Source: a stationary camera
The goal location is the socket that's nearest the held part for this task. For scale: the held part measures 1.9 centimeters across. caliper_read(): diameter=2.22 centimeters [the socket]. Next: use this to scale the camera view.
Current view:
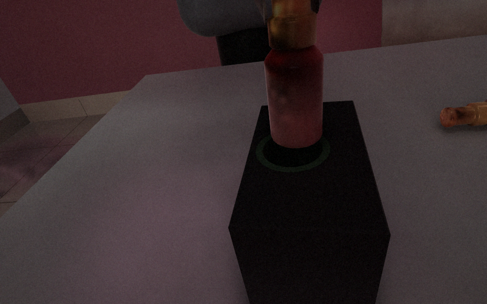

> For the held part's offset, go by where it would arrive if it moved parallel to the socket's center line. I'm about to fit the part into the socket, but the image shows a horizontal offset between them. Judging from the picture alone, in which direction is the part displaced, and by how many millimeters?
Right, 2 mm.

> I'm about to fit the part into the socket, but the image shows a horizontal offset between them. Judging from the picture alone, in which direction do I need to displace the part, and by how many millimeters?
Left, 2 mm.

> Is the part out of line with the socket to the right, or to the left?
right

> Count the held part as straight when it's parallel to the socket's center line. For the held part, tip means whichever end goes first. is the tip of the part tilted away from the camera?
no

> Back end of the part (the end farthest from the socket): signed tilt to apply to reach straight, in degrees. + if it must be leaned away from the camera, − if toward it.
-1.7°

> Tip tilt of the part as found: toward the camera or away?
As found, the tip is tilted 1.7° toward the camera.

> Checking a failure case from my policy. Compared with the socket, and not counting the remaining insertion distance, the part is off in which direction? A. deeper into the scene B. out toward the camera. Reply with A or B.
A

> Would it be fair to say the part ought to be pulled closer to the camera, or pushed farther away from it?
pulled
